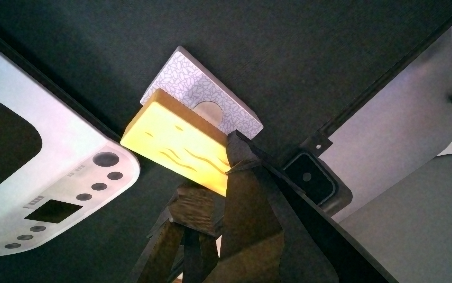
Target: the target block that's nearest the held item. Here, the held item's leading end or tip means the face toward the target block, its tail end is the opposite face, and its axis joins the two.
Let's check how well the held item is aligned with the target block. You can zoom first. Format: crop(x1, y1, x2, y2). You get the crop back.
crop(110, 50, 330, 270)
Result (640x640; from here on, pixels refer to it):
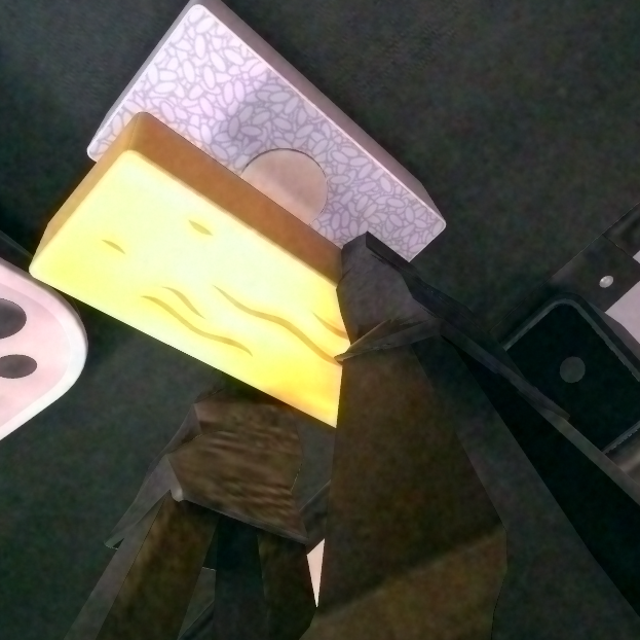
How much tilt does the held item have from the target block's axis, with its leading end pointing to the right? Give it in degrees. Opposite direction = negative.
5
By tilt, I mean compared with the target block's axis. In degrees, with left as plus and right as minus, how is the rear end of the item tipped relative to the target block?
+5°
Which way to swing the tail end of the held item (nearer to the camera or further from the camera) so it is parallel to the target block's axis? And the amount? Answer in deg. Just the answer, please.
8° nearer
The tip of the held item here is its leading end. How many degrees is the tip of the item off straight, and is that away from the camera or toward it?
8°, toward the camera
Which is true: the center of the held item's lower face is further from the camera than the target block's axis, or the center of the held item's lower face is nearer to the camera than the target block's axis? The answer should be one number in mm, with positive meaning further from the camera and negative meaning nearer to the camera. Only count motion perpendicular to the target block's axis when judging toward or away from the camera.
4.1
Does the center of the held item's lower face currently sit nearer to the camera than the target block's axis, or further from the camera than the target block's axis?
further
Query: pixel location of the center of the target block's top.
(283, 193)
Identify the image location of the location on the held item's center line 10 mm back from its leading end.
(300, 343)
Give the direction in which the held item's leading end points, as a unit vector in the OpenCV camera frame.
[-0.07, -0.66, 0.75]
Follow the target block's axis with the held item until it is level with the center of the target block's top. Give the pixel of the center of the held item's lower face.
(285, 210)
